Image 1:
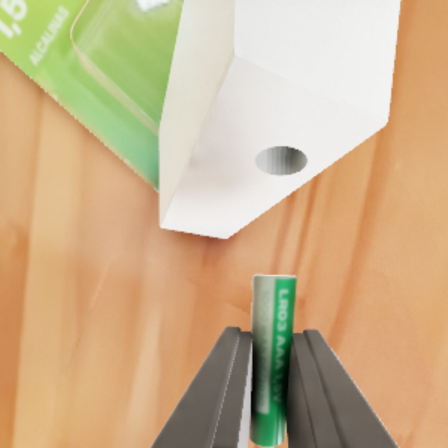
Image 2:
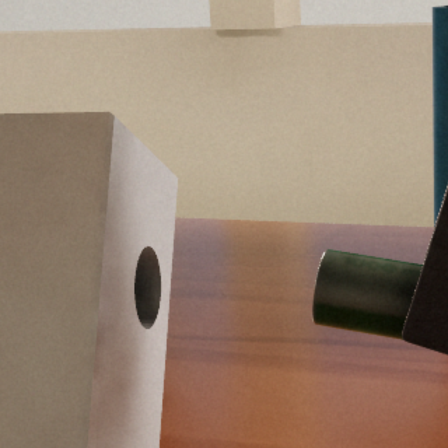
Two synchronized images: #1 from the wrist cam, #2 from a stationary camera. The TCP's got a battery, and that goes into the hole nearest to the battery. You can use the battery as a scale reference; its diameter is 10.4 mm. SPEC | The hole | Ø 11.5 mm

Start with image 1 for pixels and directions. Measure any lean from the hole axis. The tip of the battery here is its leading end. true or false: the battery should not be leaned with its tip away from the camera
false
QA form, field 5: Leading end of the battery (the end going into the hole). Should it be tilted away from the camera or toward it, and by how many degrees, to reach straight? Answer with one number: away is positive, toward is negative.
9°
